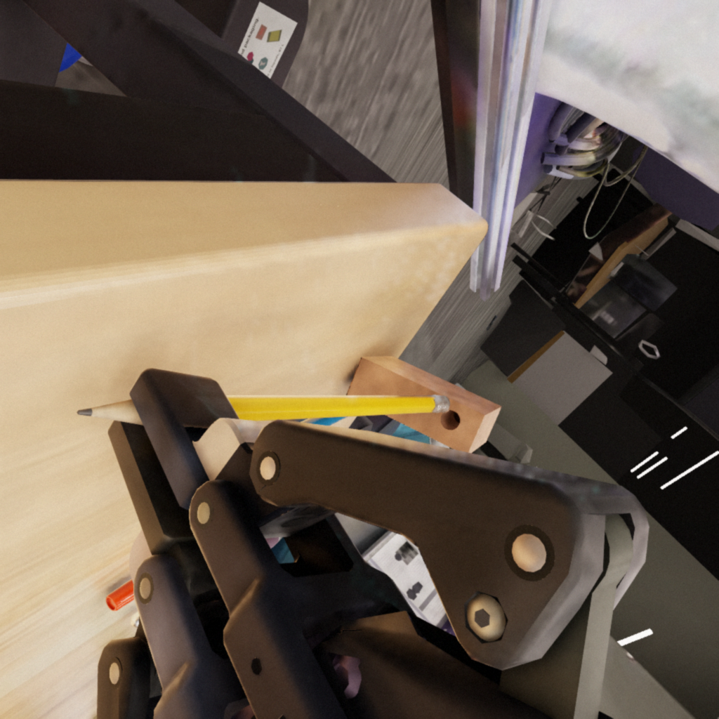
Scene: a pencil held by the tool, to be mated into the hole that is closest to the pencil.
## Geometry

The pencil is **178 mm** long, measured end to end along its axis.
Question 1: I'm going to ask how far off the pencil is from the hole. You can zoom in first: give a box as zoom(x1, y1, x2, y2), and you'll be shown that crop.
zoom(380, 340, 480, 440)
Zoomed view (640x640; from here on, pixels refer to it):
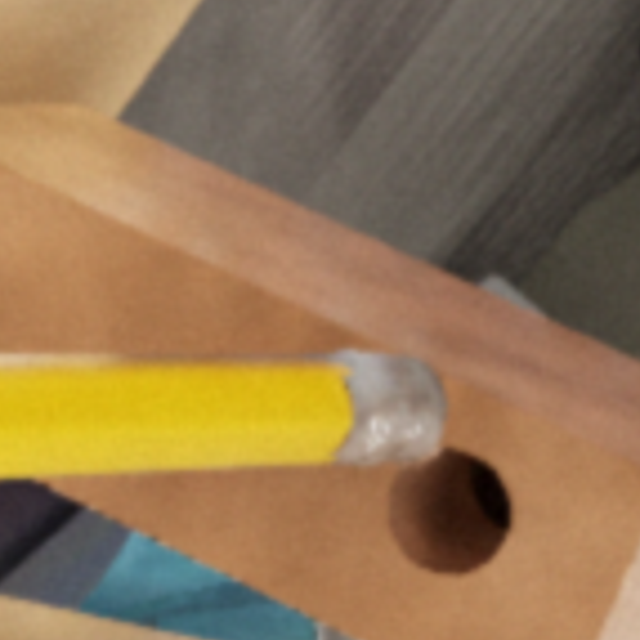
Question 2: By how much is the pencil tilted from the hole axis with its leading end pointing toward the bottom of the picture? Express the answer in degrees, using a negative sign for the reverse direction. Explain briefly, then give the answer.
Leading end at (398, 408)
50 mm back along its center line: (37, 417)
If it were straight, that would be at (187, 476)
The difference has a component of 51.4 px toward the top of the picture
At about 16.63 px/mm, that's 51.4 / 16.63 = 3.1 mm
Its back end leans asin(3.1 / 50) = 4° that way, so its leading end points toward the bottom of the picture
=> +4
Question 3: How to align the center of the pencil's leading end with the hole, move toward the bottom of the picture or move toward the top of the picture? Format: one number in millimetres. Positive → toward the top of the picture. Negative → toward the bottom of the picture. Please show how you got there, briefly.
Leading end at (398, 408), hole at (449, 510)
Gap along the axis ≈ 11.8 mm
Pushed straight in, it lands at (437, 395)
Its miss has a component of 114.9 px toward the top of the picture
Scale that way ≈ 13.49 px/mm
Offset = 114.9 / 13.49 = 8.5 mm
=> -8.5
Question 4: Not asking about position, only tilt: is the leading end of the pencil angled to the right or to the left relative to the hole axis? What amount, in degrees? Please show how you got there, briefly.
Leading end at (398, 408)
50 mm back along its center line: (37, 417)
If it were straight, that would be at (187, 476)
The difference has a component of 156.0 px to the left
At about 15.84 px/mm, that's 156.0 / 15.84 = 9.8 mm
Its back end leans asin(9.8 / 50) = 11° that way, so its leading end points to the right
=> right, 11°
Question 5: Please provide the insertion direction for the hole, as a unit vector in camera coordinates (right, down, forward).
[0.38, -0.01, 0.93]
